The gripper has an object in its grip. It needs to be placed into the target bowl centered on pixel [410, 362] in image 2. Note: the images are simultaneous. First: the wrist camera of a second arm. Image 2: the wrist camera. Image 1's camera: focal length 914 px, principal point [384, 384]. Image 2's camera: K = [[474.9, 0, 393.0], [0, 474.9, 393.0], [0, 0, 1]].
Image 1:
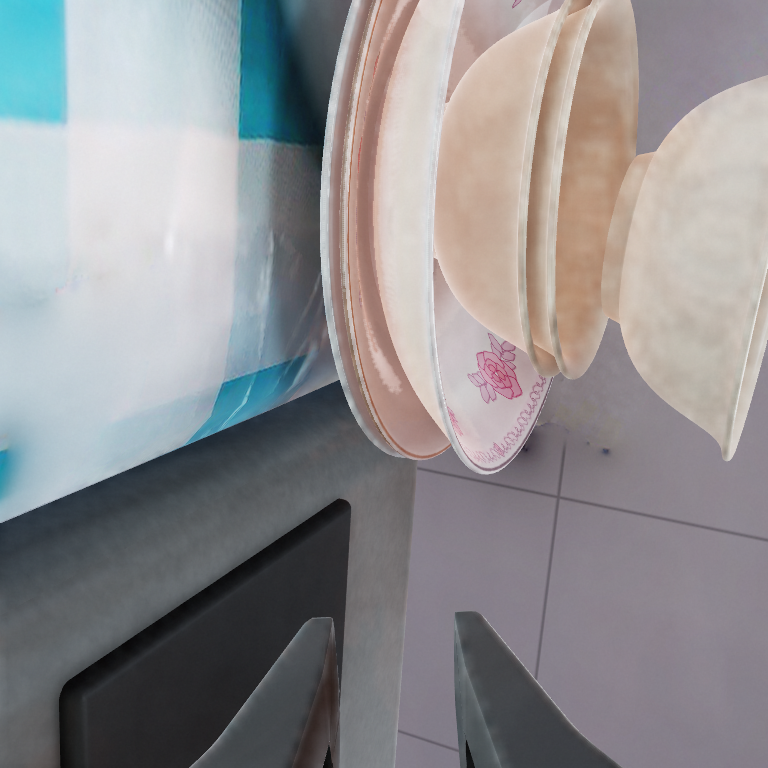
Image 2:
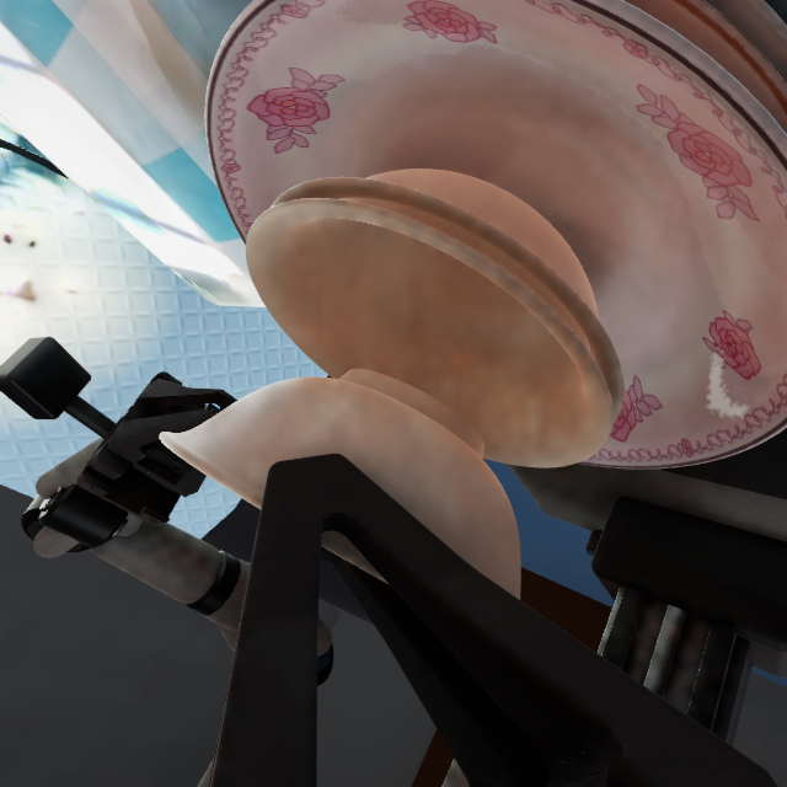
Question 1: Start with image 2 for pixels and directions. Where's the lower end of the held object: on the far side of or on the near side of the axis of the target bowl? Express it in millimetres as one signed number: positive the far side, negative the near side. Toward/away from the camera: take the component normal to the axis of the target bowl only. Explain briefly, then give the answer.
Image 2: leading end at [413, 411], target bowl at [410, 362]
Image 1: leading end at [624, 237], target bowl at [600, 187]
Let g be the gap along the axis, d the offset away from image 2's camera, and s the offset to the right in image 2
s ≈ 8.6 mm
In image 2 it looks 12.8 mm out along the axis: 0.92 g + 0.4 d - 0.01 s = 12.8
In image 1 it looks 14.1 mm across the axis (down is positive): 0.71 d + 0.7 s = 14.1
Solving: g = 9.1 mm, d = 11.4 mm
Final answer: 11.4
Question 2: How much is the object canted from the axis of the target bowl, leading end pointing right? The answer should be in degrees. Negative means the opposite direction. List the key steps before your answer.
Leading end at [413, 411]
30 mm back along its center line: [366, 497]
If it were straight, that would be at [365, 496]
The difference has a component of 1.9 px right
At about 3.4 px/mm, that's 1.9 / 3.4 = 0.6 mm
Its back end leans asin(0.6 / 30) = 1° that way, so its leading end points left
Final answer: -1
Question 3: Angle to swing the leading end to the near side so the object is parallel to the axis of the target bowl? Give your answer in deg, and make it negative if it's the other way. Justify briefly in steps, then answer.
If it were straight, the object would be seen about 72° from end-on
It's seen about 76° from end-on
Its back end leans 76 - 72 = 4° to the far side, so its leading end points to the near side
Final answer: -4
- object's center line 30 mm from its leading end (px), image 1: [729, 253]
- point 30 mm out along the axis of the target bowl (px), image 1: [705, 194]
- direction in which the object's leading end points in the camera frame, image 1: [-0.89, -0.22, 0.40]
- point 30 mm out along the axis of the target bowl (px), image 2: [358, 447]
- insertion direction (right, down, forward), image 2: [0.49, -0.81, 0.33]
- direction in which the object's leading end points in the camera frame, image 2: [0.48, -0.84, 0.26]
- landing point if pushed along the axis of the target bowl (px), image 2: [427, 388]
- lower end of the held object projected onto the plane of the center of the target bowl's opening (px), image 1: [594, 234]
